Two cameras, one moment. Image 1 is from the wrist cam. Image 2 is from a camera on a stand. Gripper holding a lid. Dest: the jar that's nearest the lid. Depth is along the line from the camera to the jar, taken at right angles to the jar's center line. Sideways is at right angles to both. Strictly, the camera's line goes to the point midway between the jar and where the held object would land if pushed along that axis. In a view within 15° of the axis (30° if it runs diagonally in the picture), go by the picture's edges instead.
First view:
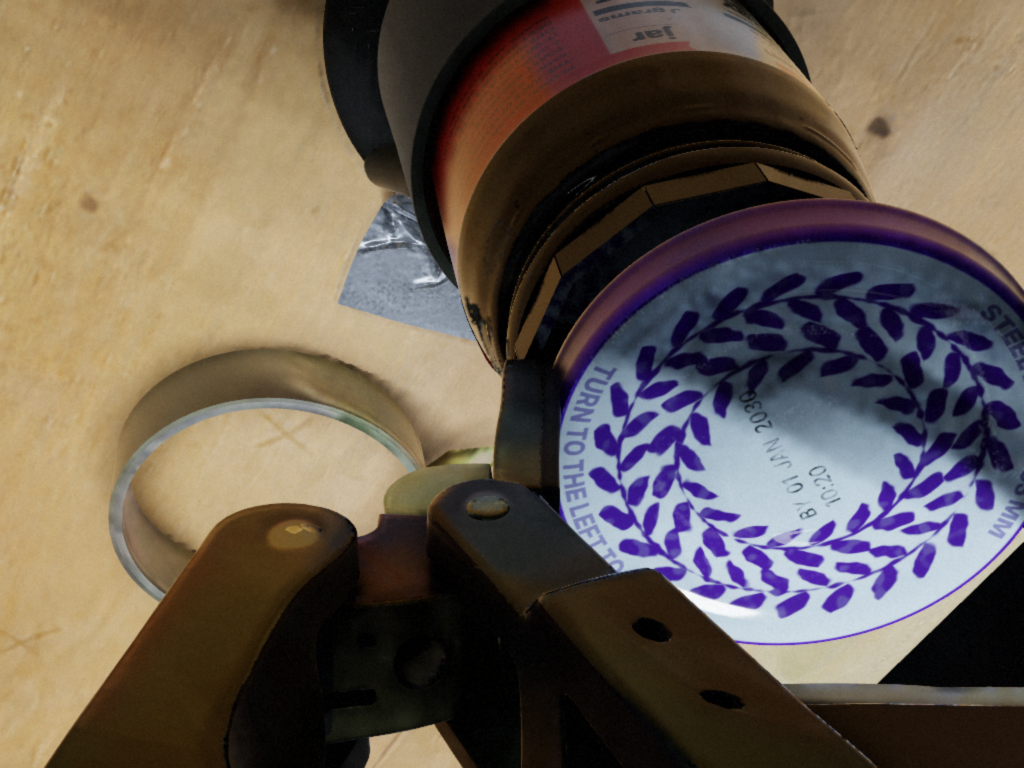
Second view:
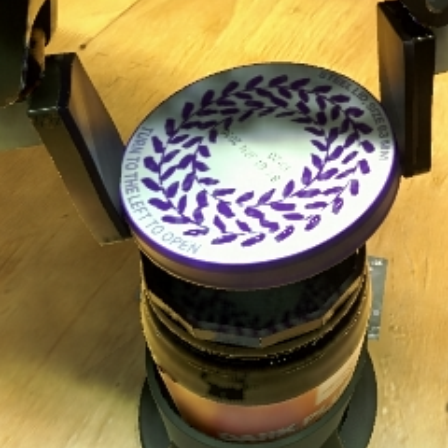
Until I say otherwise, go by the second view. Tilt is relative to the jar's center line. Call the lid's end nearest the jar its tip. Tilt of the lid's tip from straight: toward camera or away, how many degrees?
Toward, 2°
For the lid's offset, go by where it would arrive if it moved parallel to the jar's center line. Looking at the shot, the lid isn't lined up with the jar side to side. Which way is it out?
Right
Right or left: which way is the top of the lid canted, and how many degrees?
Left, 9 degrees
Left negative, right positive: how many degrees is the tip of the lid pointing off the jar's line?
9°
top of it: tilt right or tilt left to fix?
right
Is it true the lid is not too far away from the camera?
No
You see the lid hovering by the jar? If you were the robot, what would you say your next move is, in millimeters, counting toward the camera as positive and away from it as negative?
+4.3 mm
